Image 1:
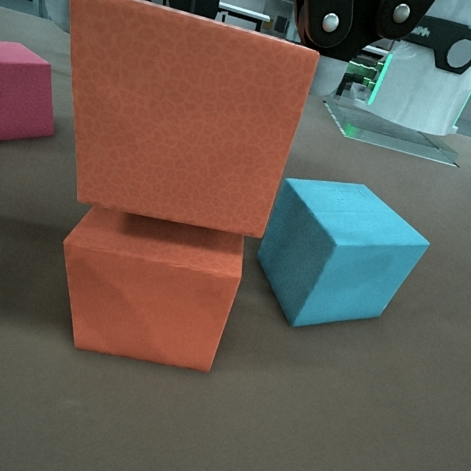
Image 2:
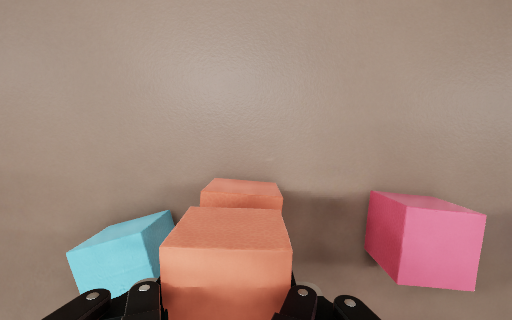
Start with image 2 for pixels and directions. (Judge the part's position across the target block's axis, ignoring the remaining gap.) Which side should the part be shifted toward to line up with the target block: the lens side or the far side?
the lens side
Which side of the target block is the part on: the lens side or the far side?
the far side
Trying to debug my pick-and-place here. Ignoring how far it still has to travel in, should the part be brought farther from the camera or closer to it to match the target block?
Closer
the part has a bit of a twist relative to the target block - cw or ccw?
ccw
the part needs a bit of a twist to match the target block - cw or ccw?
cw
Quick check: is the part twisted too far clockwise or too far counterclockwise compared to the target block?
counterclockwise
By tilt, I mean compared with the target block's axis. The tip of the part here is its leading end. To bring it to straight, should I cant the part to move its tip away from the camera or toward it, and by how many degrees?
Tip away from the camera, 3°
